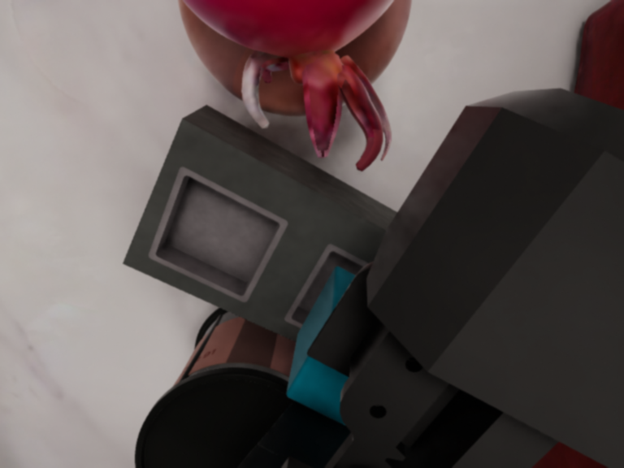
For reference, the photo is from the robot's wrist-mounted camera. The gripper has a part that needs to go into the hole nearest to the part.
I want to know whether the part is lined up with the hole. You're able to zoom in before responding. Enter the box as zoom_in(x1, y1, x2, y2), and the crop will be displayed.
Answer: zoom_in(200, 180, 450, 430)
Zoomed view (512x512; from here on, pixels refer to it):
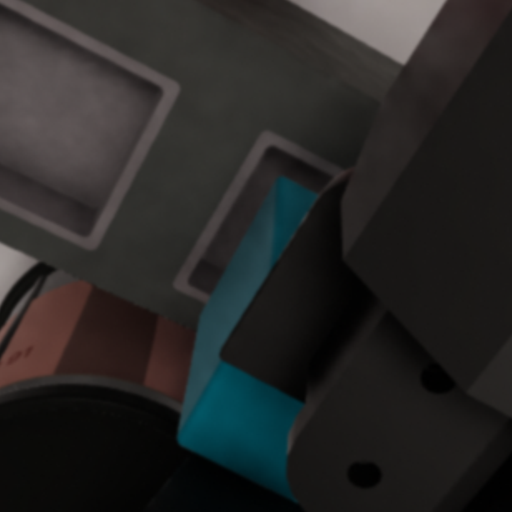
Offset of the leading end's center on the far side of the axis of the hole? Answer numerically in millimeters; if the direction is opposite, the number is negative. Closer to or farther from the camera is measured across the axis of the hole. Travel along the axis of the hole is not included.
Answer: 2.4
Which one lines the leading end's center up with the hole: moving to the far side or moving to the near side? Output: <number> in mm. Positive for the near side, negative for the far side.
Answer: 2.4
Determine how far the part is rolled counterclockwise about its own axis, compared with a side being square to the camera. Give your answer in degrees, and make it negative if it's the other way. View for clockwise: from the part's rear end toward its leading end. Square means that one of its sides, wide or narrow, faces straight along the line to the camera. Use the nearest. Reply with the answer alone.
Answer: -32.6
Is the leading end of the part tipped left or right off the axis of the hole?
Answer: right
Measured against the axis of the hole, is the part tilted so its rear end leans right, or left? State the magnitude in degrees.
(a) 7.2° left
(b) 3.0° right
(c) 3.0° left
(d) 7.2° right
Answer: c
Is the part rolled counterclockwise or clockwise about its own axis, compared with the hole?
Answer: counterclockwise
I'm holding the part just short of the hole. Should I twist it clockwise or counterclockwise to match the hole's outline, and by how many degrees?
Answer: Clockwise, 1.5 degrees.
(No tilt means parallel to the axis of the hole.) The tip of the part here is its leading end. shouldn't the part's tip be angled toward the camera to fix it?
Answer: yes
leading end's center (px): [320, 290]
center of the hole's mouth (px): [307, 257]
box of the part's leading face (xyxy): [191, 172, 457, 396]
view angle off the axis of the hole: 36.9°
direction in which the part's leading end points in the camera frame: [0.09, -0.36, 0.93]
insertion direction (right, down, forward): [0.02, -0.44, 0.90]
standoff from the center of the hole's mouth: 9.1 mm
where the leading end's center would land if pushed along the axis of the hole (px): [317, 265]
